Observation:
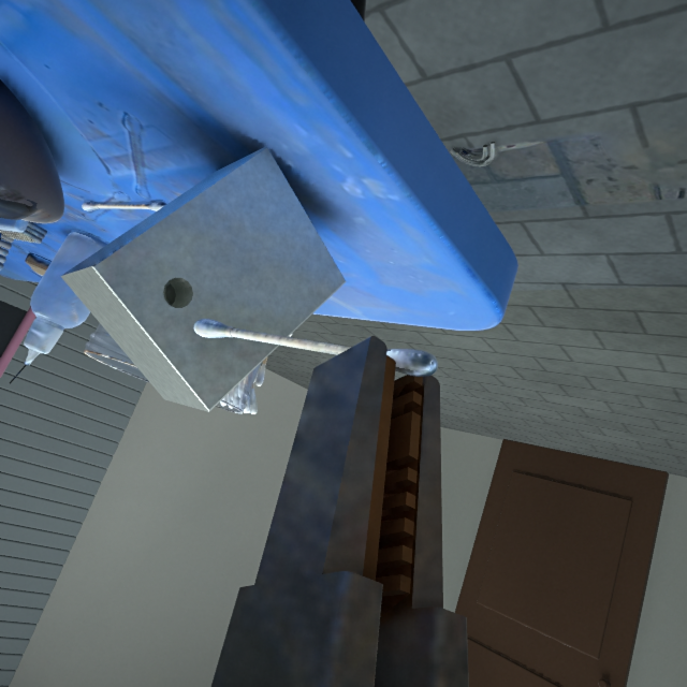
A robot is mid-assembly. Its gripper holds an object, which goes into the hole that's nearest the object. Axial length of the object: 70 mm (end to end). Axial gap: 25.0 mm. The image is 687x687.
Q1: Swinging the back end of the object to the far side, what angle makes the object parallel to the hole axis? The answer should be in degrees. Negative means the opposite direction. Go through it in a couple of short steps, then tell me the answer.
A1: If it were straight, the object would be seen about 24° from end-on
It's seen about 34° from end-on
Its back end leans 34 - 24 = 10° to the far side, so its leading end points to the near side
Answer: -10
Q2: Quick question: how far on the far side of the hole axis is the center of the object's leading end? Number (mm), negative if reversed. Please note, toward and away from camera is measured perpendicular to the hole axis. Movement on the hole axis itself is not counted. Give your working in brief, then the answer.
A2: Leading end at (197, 326), hole at (178, 292)
Gap along the axis ≈ 25.0 mm
Pushed straight in, it lands at (161, 326)
Its miss has a component of 19.7 px to the near side
Scale that way ≈ 3.36 px/mm
Offset = 19.7 / 3.36 = 5.9 mm
Answer: -5.9
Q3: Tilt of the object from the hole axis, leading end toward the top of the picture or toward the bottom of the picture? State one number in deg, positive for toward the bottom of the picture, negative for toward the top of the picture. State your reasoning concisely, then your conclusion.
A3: Leading end at (197, 326)
50 mm back along its center line: (344, 351)
If it were straight, that would be at (312, 326)
The difference has a component of 28.7 px toward the bottom of the picture
At about 5.32 px/mm, that's 28.7 / 5.32 = 5.4 mm
Its back end leans asin(5.4 / 50) = 6° that way, so its leading end points toward the top of the picture
Answer: -6
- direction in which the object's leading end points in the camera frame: [-0.74, -0.12, 0.66]
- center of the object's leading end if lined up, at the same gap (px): (216, 288)
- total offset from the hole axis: 11.1 mm
